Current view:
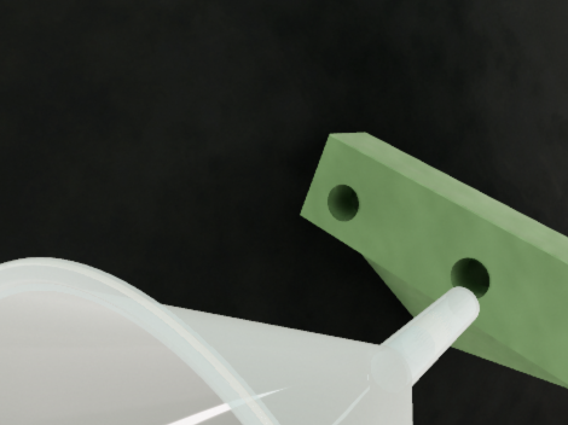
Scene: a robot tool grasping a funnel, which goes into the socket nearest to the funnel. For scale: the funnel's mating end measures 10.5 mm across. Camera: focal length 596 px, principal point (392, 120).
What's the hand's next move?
Swing the funnel's rear end 5° up in the image, pivoting on its leading end. Shift the funnel 3 mm left and 3 mm up in the image. Then guide it straight in.
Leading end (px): (461, 304)
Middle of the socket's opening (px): (469, 278)
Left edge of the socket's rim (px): (450, 276)
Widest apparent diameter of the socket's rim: 43 px
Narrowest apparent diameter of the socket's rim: 37 px
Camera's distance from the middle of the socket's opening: 18.5 cm
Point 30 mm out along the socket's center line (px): (427, 306)
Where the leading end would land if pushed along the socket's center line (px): (479, 291)
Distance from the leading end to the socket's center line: 5 mm
